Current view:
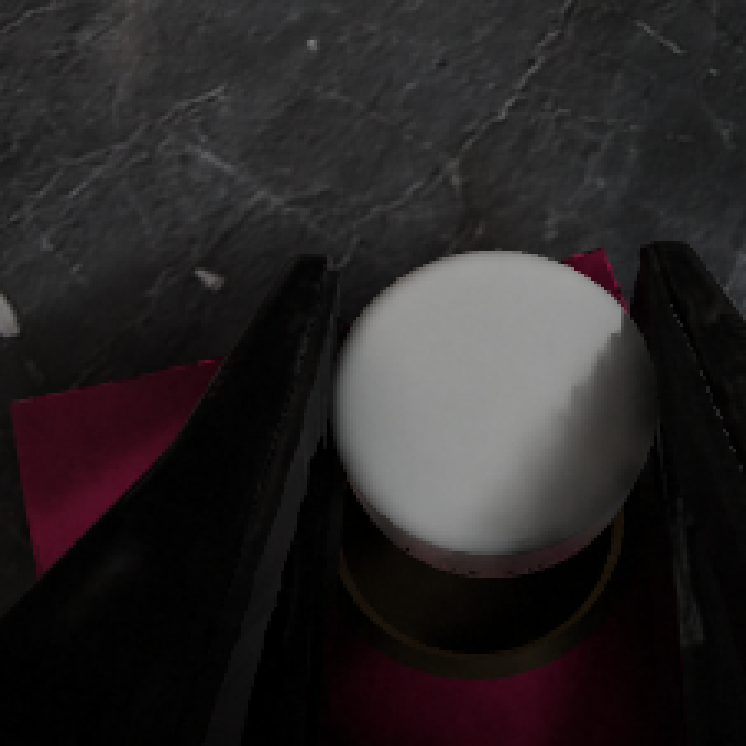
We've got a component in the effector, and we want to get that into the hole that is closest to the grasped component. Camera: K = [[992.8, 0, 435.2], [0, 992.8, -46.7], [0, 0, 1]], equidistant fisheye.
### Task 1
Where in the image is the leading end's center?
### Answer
(492, 437)
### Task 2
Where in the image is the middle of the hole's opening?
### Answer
(475, 518)
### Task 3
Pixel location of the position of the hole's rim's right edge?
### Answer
(623, 511)
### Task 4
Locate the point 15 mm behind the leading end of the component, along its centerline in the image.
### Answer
(493, 395)
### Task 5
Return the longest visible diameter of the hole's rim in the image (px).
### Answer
296 px
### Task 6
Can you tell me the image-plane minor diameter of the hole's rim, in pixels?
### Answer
278 px
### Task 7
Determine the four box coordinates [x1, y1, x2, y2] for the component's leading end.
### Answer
[347, 305, 638, 577]
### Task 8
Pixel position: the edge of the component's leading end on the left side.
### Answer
(346, 437)
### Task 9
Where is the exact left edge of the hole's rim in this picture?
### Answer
(327, 516)
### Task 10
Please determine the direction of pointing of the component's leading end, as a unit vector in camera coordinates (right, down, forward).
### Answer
[0.04, 0.67, 0.74]
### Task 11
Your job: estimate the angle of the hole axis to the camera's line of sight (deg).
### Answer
4°
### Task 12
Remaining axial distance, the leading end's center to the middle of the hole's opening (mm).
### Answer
Hard to tell when looking along the axis: probably 5 to 17 mm. A look from the side would settle it.
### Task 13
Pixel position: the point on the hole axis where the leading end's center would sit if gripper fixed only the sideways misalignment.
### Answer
(474, 512)
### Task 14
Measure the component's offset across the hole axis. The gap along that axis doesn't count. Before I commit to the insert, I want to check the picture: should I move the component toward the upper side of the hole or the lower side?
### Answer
Move it toward the lower side in the picture.
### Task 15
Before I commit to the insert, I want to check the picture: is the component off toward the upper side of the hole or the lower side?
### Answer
It's off toward the upper side in the picture.
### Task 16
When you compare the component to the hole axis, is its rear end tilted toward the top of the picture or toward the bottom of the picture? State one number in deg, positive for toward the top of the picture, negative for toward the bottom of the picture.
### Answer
6
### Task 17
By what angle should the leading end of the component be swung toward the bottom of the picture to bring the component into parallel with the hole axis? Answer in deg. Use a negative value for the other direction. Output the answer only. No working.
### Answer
-6
